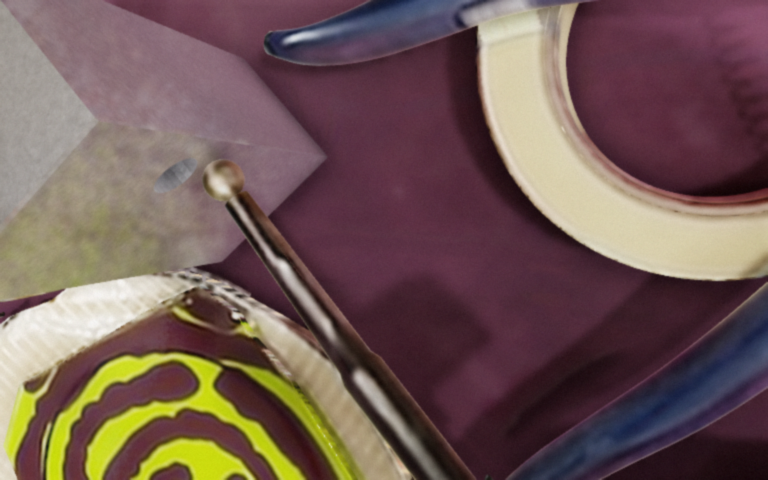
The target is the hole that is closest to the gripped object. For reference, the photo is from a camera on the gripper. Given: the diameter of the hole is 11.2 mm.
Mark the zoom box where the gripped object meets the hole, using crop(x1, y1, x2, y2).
crop(100, 100, 300, 300)
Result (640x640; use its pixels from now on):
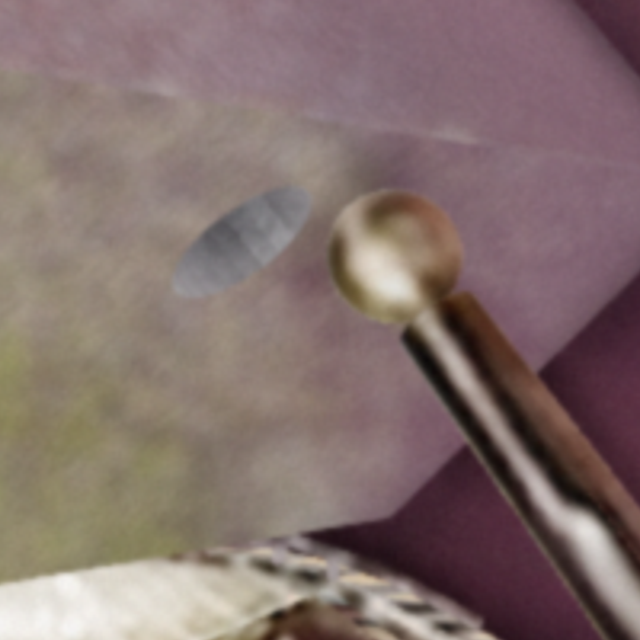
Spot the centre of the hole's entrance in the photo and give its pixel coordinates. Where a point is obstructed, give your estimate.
(243, 242)
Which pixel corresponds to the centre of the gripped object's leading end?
(356, 204)
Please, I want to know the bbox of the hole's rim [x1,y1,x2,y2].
[172, 186, 312, 297]
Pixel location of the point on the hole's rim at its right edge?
(309, 192)
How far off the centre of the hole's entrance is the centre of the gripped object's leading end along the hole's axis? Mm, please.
0.1 mm
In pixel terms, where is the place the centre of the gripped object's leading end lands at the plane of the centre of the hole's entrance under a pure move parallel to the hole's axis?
(355, 203)
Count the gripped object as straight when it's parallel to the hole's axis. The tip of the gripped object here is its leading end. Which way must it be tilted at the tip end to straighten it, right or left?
left
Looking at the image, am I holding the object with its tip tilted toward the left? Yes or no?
No
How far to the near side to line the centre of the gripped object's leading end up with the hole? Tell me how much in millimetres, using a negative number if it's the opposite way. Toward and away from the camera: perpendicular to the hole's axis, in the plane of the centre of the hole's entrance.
6.6
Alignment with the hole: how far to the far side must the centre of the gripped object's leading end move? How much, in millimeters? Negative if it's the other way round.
-6.6
